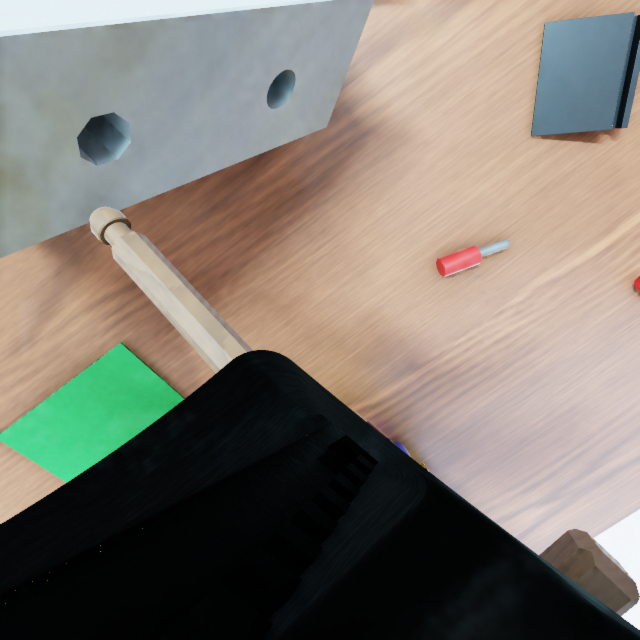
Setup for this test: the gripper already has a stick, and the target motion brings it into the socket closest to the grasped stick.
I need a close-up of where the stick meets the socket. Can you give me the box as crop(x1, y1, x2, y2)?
crop(0, 60, 240, 300)
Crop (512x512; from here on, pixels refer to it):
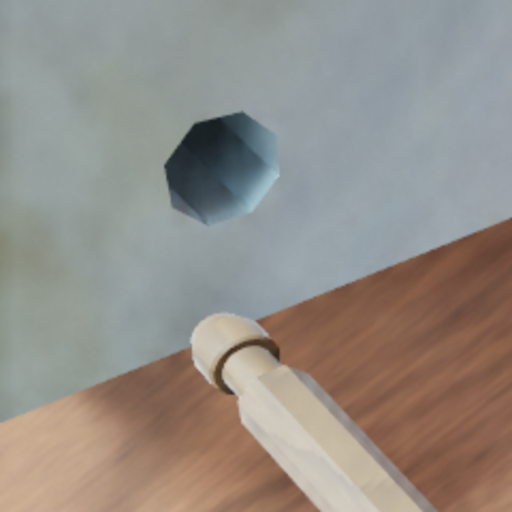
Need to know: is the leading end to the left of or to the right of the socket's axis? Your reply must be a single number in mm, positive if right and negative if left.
-13.8
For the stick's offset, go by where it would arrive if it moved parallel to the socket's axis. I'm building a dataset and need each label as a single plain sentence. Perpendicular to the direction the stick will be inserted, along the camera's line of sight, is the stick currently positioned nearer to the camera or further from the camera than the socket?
It is positioned nearer to the camera.
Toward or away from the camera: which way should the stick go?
Away from the camera
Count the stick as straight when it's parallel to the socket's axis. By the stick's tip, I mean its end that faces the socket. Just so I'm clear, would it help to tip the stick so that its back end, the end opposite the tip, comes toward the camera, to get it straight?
No
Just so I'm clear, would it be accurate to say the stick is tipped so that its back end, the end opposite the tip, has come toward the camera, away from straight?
Yes
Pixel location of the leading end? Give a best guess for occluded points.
[216, 333]
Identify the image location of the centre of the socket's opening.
[225, 170]
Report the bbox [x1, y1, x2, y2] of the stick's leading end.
[184, 306, 247, 359]
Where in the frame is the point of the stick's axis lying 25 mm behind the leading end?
[351, 480]
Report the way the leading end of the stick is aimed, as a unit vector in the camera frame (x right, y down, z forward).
[-0.69, -0.68, 0.25]
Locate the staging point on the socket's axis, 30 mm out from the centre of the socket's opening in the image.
[392, 334]
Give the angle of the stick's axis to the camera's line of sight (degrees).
47°
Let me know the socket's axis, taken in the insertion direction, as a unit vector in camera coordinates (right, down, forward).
[-0.71, -0.69, 0.15]
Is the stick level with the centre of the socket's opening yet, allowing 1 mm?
no
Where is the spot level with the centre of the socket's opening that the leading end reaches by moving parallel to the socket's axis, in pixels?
[121, 236]
